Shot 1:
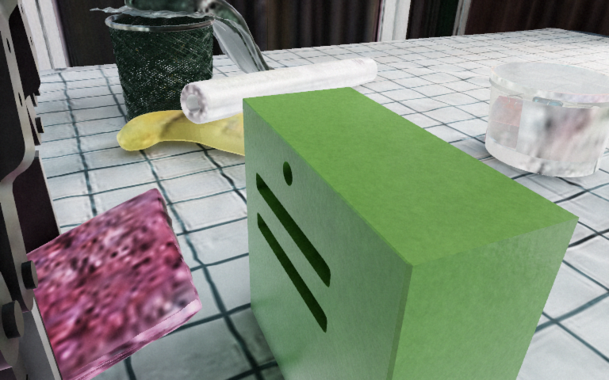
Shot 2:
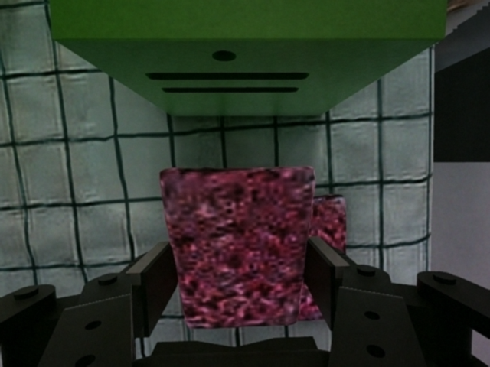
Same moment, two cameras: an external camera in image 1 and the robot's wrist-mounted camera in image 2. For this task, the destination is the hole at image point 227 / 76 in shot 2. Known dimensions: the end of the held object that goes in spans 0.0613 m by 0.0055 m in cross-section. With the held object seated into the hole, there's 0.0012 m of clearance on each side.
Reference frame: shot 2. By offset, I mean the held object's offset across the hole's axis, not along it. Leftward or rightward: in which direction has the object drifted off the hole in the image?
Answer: Rightward
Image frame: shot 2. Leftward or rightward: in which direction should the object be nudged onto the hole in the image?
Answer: Leftward
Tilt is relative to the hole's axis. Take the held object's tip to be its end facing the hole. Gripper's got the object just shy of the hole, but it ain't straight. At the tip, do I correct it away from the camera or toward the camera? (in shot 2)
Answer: Away
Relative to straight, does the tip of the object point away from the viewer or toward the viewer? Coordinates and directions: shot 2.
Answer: toward
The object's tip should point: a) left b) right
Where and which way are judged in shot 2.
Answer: b
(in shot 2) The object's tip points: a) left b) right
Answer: a
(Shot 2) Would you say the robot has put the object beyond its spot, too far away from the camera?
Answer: No
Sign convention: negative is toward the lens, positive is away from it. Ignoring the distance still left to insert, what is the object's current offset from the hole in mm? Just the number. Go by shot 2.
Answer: -6.0
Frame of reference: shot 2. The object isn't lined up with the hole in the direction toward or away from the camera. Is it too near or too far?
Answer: Too near
